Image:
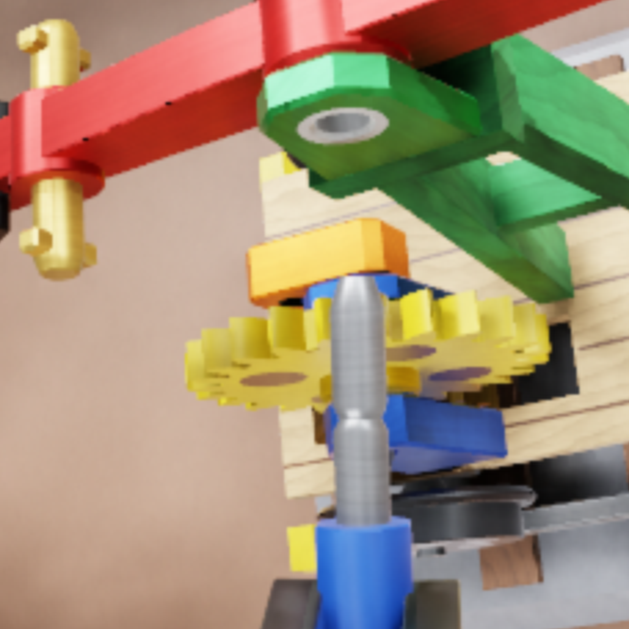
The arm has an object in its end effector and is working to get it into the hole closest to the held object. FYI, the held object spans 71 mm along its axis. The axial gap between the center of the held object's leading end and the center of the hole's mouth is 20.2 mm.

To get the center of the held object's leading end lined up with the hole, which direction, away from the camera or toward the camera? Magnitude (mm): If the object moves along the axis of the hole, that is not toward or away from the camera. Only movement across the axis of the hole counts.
Toward, 2 mm
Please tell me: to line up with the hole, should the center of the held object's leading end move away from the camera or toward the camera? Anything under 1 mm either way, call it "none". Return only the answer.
Toward
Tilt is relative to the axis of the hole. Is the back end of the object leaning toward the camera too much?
No
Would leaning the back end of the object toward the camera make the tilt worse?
No
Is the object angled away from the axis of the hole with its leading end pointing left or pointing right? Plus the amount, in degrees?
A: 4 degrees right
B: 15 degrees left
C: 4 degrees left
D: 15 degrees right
A
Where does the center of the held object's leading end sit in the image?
(356, 276)
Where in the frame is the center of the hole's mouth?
(342, 125)
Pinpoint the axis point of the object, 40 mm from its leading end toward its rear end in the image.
(365, 587)
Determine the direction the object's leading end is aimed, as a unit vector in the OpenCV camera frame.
[-0.03, -0.99, 0.11]
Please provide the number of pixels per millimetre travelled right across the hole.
7.6
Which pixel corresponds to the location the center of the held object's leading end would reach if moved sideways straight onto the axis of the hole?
(357, 272)
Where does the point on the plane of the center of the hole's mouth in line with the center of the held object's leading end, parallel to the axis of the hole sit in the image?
(342, 131)
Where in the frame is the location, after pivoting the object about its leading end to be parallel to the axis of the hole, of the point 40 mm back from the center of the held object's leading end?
(390, 592)
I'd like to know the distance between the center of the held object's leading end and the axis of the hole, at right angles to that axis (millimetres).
2 mm
